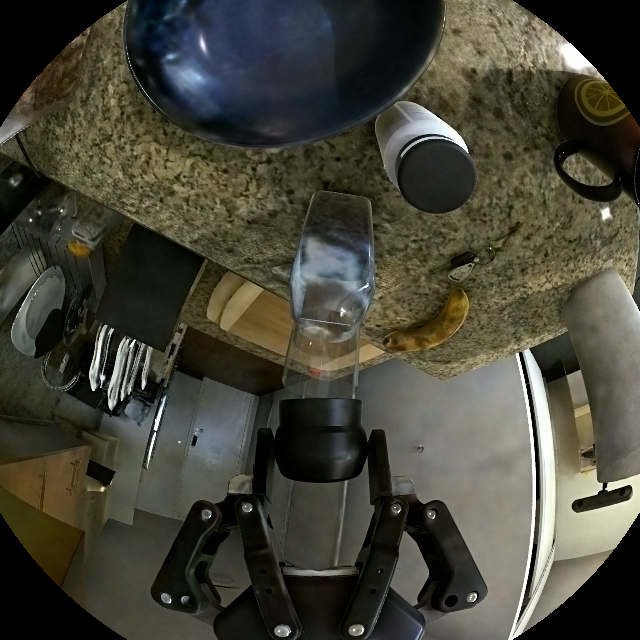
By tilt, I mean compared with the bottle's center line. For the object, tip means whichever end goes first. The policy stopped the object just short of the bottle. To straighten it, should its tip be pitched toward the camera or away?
Its tip should be pitched away from the camera.

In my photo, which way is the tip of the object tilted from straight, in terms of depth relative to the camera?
Toward the camera

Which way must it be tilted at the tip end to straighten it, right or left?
right

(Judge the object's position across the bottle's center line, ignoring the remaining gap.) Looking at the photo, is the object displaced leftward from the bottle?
No

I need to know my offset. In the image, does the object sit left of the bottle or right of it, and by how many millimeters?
Right of it, 2 mm

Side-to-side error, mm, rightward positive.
2 mm
